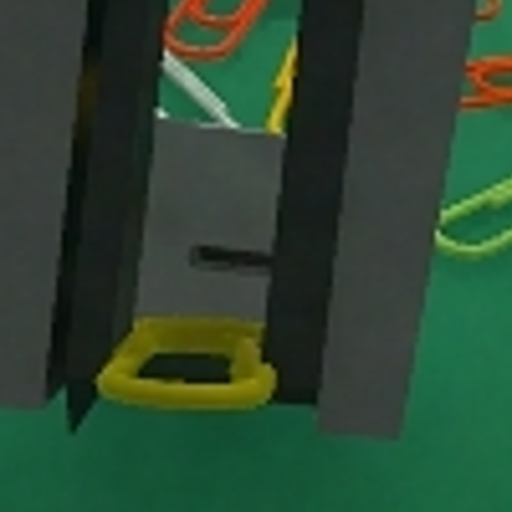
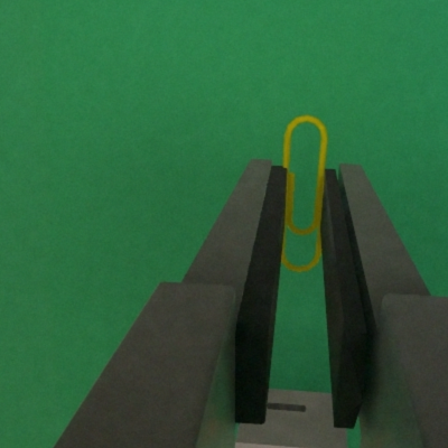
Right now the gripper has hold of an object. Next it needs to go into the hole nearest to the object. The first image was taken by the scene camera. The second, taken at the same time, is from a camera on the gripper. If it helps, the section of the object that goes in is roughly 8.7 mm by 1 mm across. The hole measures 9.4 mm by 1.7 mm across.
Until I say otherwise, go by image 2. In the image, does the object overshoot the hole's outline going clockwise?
No.
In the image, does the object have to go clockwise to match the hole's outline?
Yes.
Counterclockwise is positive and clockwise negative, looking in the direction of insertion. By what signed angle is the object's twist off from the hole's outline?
+3°
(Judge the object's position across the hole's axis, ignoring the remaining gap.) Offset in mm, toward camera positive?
-2.0 mm
